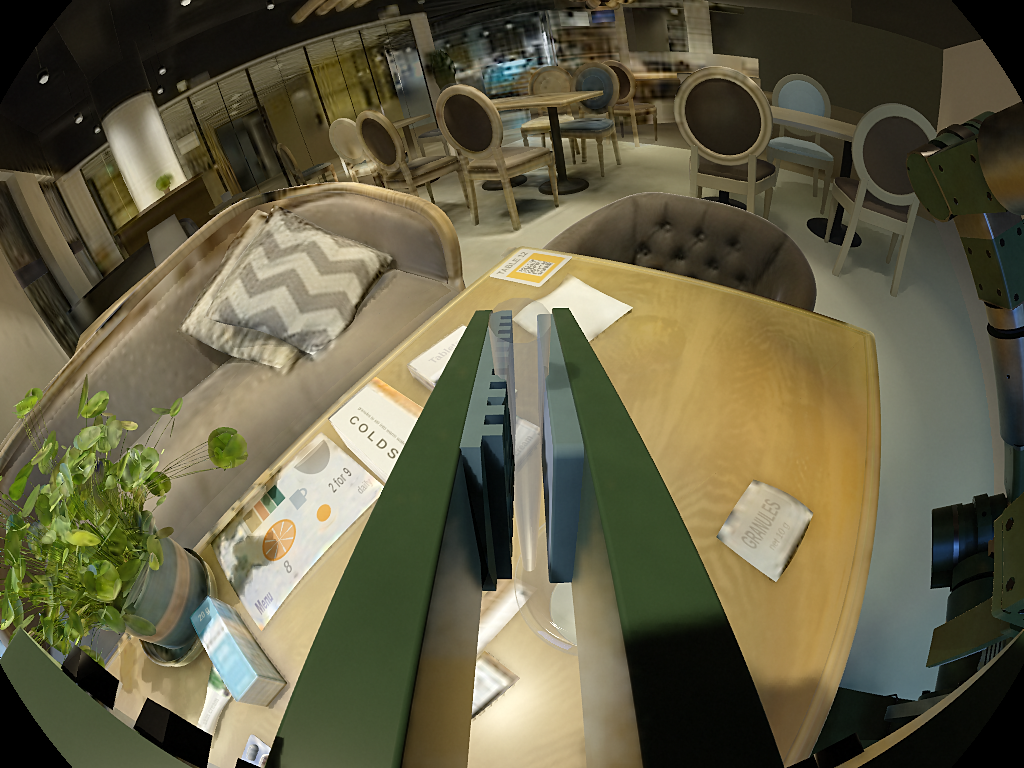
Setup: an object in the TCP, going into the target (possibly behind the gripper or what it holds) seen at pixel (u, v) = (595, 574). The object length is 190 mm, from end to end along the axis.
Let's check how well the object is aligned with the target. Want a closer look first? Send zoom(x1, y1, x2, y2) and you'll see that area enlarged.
zoom(360, 370, 710, 720)
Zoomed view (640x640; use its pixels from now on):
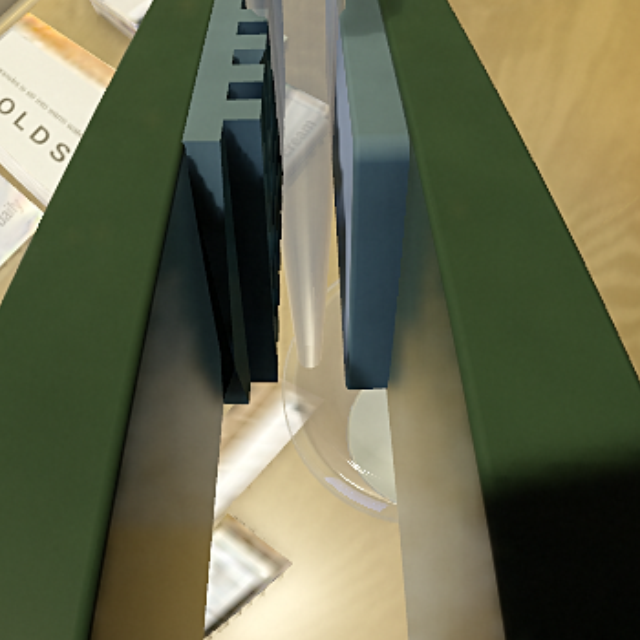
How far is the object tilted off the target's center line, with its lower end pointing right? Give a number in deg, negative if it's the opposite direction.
-5.7
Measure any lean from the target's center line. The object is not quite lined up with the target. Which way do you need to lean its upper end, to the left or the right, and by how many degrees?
To the left, 5.7°
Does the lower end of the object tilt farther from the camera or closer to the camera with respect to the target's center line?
farther
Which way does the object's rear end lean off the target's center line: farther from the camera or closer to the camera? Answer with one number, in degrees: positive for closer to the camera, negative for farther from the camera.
+12.2
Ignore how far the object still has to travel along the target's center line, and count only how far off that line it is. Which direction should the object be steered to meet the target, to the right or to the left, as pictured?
It should be steered to the right.
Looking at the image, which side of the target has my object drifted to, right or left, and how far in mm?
Left, 33.9 mm
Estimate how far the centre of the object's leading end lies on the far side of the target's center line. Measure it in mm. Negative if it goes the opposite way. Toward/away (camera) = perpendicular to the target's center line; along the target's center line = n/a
+12.3
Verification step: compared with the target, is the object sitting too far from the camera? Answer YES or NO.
YES
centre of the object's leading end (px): (309, 356)
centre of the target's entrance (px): (431, 373)
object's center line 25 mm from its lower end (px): (309, 343)
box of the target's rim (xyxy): [323, 278, 538, 477]
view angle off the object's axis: 8.0°
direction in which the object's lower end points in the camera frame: [0.04, 0.56, 0.83]
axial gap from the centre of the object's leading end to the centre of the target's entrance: 7.0 mm
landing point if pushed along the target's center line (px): (312, 363)
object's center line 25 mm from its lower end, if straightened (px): (296, 327)
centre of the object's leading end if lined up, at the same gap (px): (431, 366)
